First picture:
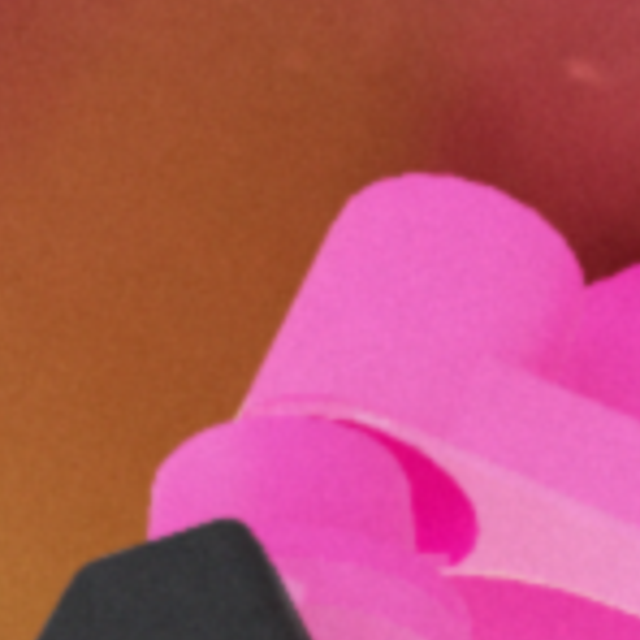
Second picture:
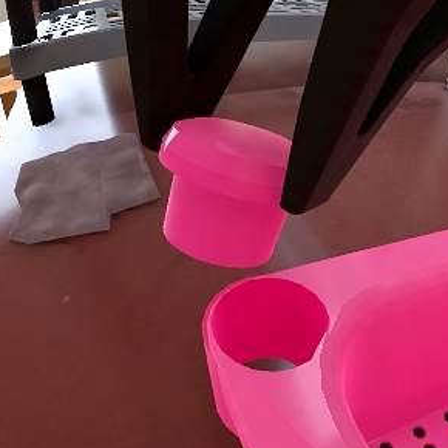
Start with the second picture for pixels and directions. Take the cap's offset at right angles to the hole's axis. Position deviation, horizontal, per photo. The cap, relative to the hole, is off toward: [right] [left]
Left

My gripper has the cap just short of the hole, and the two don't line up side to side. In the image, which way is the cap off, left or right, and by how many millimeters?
Left, 10.0 mm

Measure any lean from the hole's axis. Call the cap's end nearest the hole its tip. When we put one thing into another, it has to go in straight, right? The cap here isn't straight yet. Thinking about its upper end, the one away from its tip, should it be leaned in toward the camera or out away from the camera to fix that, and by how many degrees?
In toward the camera, 15 degrees.

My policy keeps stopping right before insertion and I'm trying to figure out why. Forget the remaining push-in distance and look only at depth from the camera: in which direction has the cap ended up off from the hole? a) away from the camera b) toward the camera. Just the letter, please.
a

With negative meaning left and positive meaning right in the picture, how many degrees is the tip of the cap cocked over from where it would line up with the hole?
-17°
